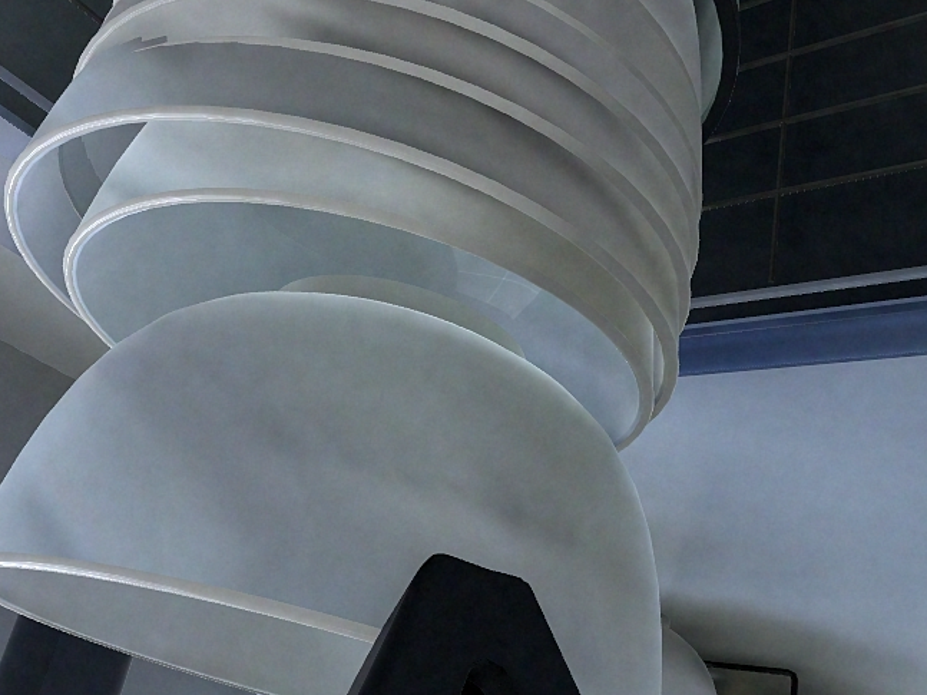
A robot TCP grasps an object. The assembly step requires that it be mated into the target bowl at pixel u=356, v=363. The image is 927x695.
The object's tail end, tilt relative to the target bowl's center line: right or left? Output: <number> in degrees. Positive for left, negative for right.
0.0
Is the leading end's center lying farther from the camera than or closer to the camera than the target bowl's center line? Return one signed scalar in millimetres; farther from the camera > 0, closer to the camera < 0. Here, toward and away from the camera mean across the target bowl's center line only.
-18.2
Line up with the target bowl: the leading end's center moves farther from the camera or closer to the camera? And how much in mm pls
Farther, 18.2 mm
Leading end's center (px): (397, 344)
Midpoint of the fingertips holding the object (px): (470, 586)
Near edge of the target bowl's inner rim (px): (390, 226)
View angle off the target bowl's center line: 67.7°
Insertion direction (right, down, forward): [0.24, -0.90, 0.36]
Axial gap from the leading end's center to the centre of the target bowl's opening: 1.5 mm
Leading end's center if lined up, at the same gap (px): (355, 370)
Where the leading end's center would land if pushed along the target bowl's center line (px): (399, 337)
